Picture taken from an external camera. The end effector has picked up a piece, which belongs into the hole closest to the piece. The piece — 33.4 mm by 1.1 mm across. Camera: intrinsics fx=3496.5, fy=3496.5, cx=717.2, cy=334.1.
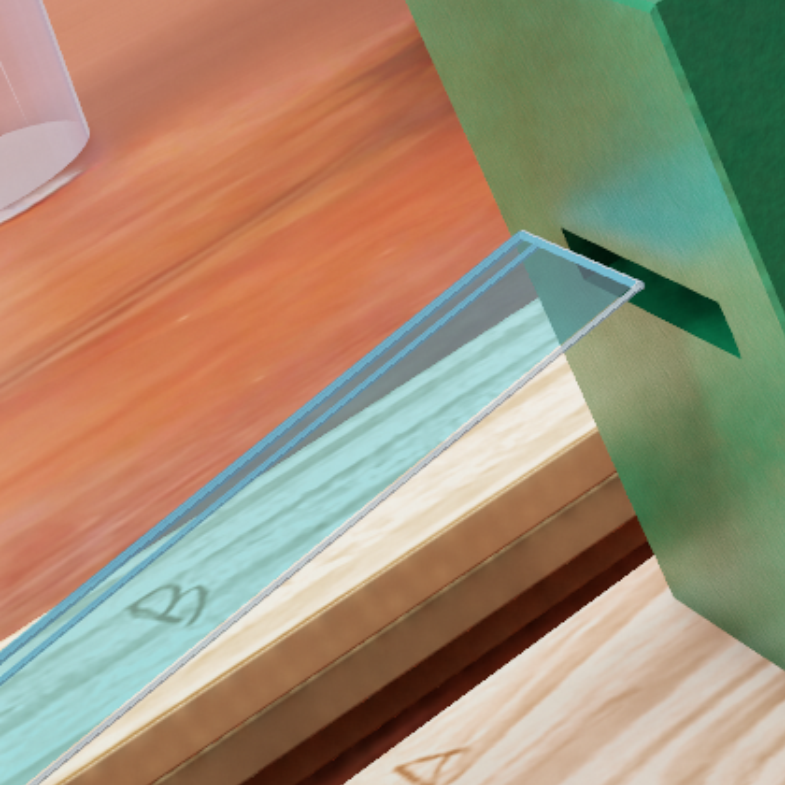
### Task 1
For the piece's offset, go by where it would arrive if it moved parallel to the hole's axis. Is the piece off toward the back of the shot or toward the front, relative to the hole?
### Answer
Toward the back

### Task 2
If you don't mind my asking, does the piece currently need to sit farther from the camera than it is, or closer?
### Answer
closer

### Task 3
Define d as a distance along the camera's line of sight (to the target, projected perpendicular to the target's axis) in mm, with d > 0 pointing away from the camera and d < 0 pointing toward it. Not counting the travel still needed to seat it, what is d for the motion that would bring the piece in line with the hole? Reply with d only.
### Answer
-5.9

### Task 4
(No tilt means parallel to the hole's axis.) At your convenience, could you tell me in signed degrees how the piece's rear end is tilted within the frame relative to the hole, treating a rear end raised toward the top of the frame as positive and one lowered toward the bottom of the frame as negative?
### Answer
-8.9°

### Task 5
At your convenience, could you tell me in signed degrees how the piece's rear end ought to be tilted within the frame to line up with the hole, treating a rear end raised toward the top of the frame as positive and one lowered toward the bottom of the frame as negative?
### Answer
+8.9°

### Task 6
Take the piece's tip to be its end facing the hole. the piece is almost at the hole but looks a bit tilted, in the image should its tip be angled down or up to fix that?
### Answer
its tip should be angled down.

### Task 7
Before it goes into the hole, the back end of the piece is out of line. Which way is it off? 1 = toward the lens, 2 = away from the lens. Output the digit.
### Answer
2

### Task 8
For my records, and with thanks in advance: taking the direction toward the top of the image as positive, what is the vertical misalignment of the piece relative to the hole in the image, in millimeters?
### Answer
+6.6 mm
